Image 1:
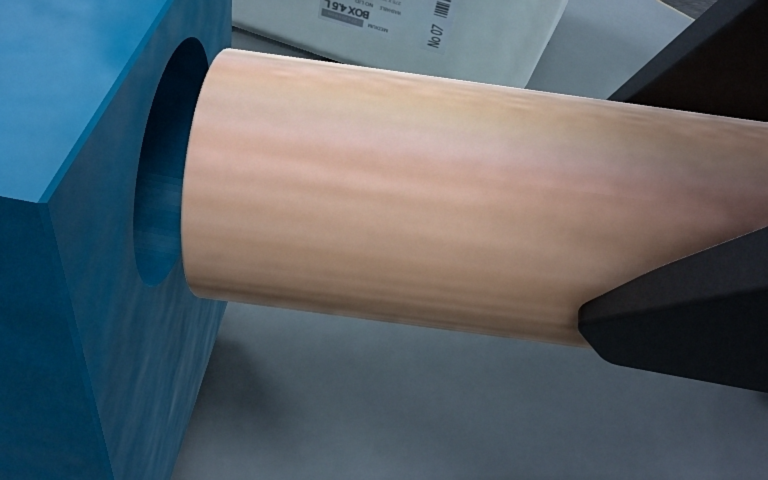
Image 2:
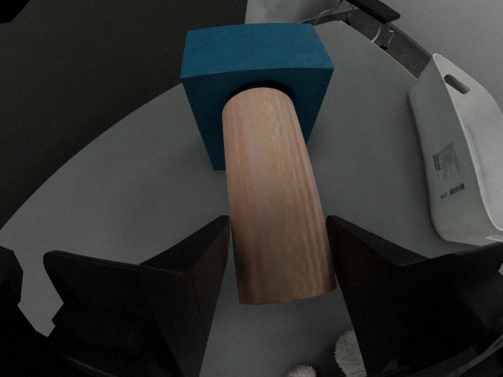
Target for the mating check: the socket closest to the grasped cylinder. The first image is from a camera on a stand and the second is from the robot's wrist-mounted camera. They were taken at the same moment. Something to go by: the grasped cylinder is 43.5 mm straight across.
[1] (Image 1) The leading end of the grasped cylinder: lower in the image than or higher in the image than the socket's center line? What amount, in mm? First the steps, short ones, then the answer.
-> Leading end at (216, 174), socket at (177, 164)
Gap along the axis ≈ 7.9 mm
Pushed straight in, it lands at (171, 166)
Its miss has a component of 3.0 px down in the image
Scale that way ≈ 5.62 px/mm
Offset = 3.0 / 5.62 = 0.5 mm
Answer: 0.5 mm lower

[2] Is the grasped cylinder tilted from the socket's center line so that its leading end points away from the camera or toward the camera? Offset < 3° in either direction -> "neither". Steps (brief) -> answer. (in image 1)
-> Leading end at (216, 174)
50 mm back along its center line: (496, 212)
If it were straight, that would be at (493, 227)
The difference has a component of 1.4 px toward the camera
At about 1.07 px/mm, that's 1.4 / 1.07 = 1.3 mm
Its rear end leans asin(1.3 / 50) = 1° that way, so its leading end points away from the camera
Answer: neither

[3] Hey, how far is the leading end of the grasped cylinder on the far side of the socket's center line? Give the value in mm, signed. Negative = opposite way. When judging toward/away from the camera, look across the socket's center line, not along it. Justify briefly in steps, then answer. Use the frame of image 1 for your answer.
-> Image 1: leading end at (216, 174), socket at (177, 164)
Image 2: leading end at (258, 113), socket at (261, 105)
Let g be the gap along the axis, d the offset away from image 1's camera, and s the offset downward in image 1
s ≈ 0.5 mm
In image 1 it looks 6.8 mm out along the axis: 0.97 g + 0.24 d = 6.8
In image 2 it looks -2.7 mm across the axis (right is positive): 0.63 d - 0.77 s = -2.7
Solving: g = 7.9 mm, d = -3.7 mm
Answer: -3.7

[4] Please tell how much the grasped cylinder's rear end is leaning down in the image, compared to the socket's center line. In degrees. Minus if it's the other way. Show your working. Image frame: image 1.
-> Leading end at (216, 174)
50 mm back along its center line: (496, 212)
If it were straight, that would be at (493, 227)
The difference has a component of 15.0 px up in the image
At about 5.62 px/mm, that's 15.0 / 5.62 = 2.7 mm
Its rear end leans asin(2.7 / 50) = 3° that way, so its leading end points down in the image
Answer: -3
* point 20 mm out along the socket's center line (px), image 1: (286, 184)
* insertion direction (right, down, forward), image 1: [-0.98, -0.18, -0.05]
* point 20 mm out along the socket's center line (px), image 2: (265, 131)
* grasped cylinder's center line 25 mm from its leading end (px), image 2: (264, 147)
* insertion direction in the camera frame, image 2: [-0.10, -0.93, 0.34]
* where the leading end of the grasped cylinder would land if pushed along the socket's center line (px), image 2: (256, 104)

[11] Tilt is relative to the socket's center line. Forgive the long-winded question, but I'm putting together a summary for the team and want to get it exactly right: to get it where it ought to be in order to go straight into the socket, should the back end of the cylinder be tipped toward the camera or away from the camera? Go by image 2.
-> Away
